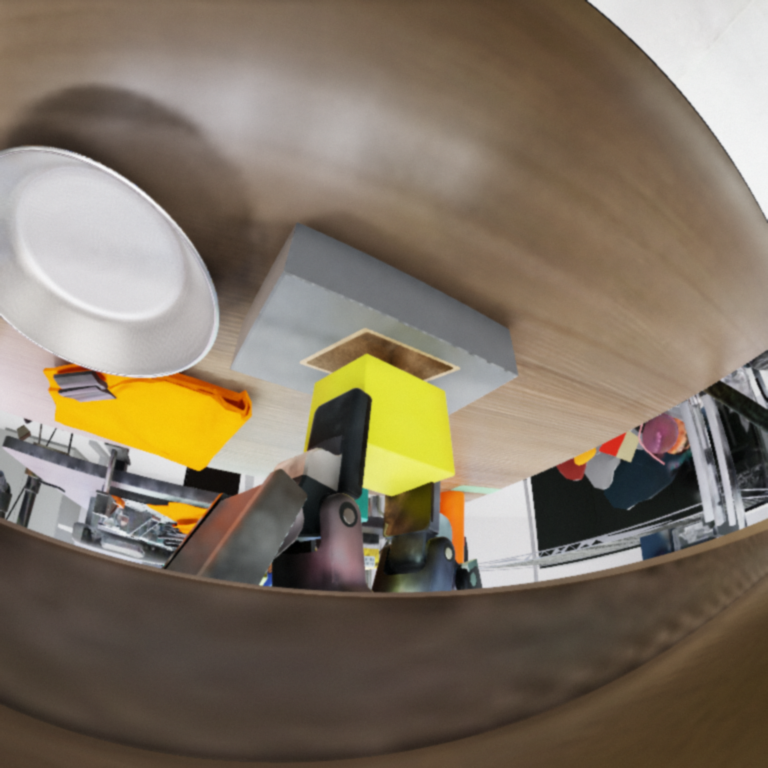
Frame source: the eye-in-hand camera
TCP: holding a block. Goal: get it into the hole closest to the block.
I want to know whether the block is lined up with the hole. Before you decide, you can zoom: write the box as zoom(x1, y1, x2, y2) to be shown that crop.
zoom(260, 290, 510, 540)
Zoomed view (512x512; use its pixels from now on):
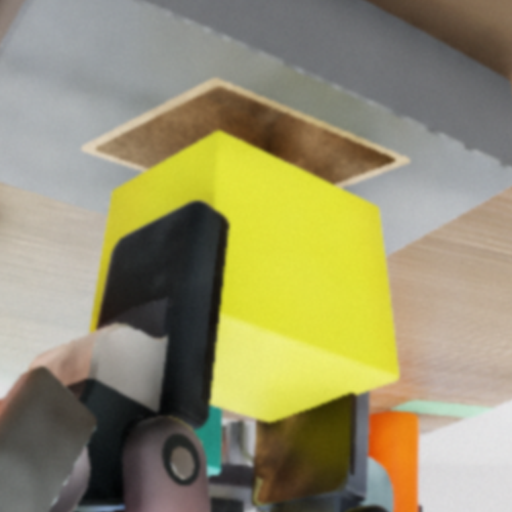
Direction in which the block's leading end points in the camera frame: [0.01, -0.73, 0.68]
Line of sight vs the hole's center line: 57°
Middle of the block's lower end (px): [246, 198]
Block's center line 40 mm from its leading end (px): [243, 373]

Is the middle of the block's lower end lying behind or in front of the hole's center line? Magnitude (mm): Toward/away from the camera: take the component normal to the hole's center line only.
Behind, 2.4 mm

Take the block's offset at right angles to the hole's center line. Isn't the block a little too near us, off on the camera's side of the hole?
No
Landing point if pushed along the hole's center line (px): [247, 160]
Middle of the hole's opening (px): [246, 154]
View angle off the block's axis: 48°

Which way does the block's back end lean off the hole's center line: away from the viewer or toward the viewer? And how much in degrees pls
Toward, 12°
